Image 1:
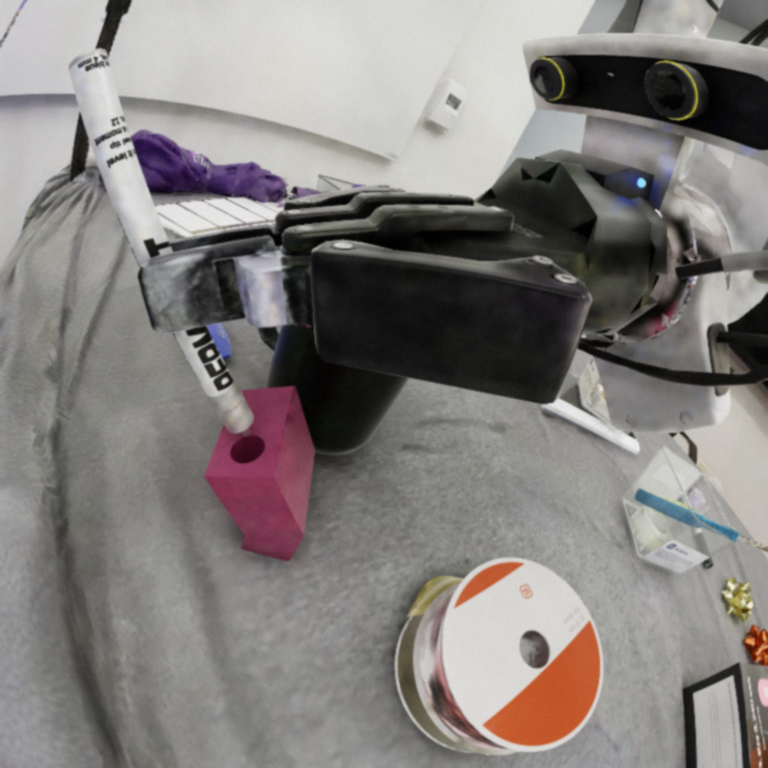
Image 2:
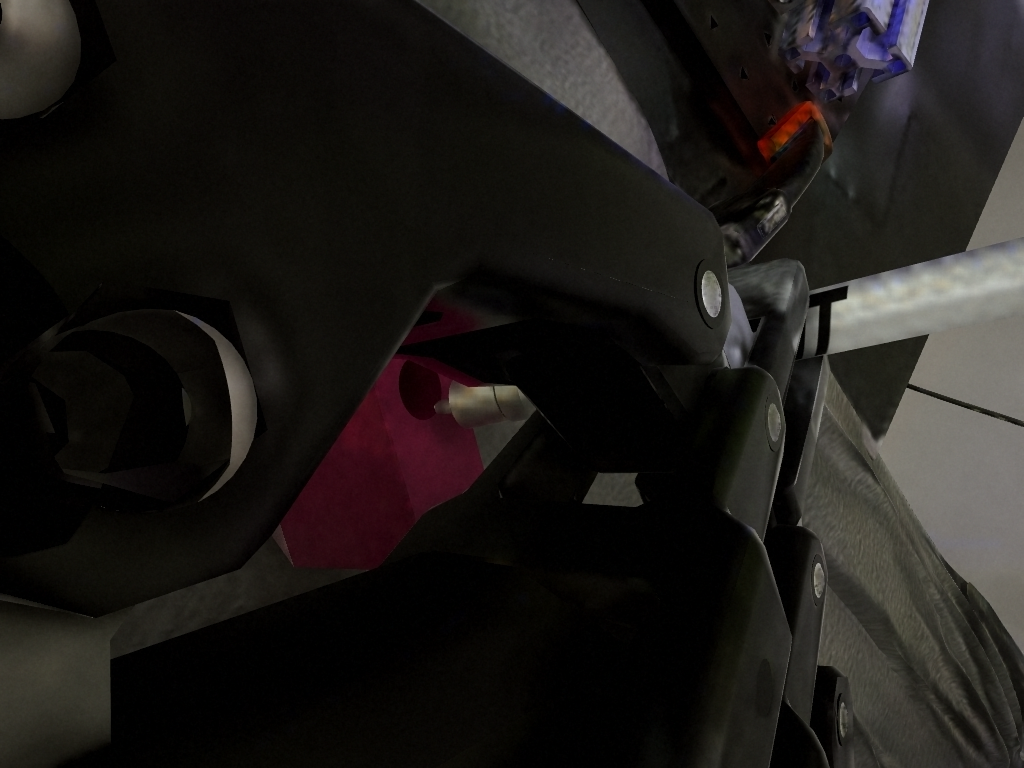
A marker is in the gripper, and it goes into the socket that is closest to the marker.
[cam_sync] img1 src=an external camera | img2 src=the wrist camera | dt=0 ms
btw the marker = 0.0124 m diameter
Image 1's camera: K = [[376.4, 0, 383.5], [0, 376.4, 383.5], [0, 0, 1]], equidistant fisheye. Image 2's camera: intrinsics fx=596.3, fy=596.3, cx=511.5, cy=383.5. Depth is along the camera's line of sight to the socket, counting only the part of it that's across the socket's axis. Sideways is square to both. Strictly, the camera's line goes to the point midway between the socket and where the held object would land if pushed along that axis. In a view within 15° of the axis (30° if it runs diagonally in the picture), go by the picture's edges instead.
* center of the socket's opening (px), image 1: (247, 449)
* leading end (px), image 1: (248, 435)
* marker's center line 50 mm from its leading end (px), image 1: (188, 329)
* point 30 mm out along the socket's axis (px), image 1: (219, 388)
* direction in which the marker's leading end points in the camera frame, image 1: [0.16, 0.73, 0.66]
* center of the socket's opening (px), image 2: (421, 387)
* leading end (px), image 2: (435, 409)
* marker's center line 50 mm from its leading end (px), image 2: (655, 359)
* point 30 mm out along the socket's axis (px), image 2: (537, 368)
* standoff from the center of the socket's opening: 2.3 mm
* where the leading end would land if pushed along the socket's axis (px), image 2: (427, 410)
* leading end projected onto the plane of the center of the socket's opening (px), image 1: (249, 439)

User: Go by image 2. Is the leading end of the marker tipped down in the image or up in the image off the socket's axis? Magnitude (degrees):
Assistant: down, 4°

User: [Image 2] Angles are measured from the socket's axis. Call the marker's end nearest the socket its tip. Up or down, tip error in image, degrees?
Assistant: Down 4°

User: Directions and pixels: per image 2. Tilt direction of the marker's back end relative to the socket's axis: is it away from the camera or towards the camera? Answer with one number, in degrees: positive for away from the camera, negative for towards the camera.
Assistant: +4

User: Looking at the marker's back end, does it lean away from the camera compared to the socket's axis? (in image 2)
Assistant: yes

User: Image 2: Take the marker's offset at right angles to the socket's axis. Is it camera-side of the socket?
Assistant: No.

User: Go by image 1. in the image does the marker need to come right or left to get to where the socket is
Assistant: left

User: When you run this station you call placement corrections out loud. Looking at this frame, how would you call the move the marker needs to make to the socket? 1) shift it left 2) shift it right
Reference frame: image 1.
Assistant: 1
